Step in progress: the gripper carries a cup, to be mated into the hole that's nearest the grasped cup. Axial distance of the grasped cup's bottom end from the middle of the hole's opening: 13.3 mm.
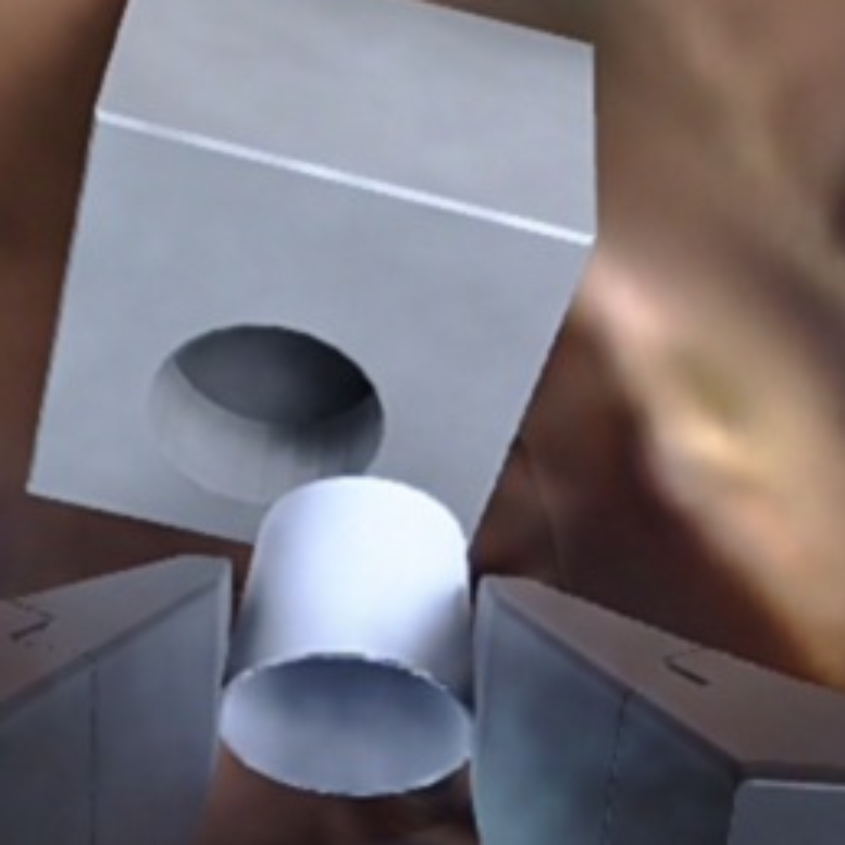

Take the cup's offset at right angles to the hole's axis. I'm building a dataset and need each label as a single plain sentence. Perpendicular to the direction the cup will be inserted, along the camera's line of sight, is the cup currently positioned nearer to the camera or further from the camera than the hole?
It is positioned further from the camera.
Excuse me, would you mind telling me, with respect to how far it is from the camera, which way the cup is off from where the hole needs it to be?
Too far from the camera
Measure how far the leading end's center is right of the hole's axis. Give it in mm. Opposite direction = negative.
10.1
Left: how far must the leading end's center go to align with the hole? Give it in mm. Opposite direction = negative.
10.1
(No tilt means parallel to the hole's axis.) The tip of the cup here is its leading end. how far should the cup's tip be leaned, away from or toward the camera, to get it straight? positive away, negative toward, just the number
+8°
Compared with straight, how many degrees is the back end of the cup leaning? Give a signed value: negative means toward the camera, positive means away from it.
+8°
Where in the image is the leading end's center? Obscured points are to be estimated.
(362, 539)
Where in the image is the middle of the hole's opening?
(265, 418)
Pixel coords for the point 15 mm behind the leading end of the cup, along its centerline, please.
(350, 682)
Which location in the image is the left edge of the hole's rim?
(146, 402)
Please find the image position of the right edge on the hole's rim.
(384, 434)
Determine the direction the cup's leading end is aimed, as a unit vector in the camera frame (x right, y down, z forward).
[0.06, -0.79, 0.61]
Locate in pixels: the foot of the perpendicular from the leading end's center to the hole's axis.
(249, 518)
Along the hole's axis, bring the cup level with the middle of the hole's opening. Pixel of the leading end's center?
(373, 439)
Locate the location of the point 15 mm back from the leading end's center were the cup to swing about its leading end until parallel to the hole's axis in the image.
(349, 667)
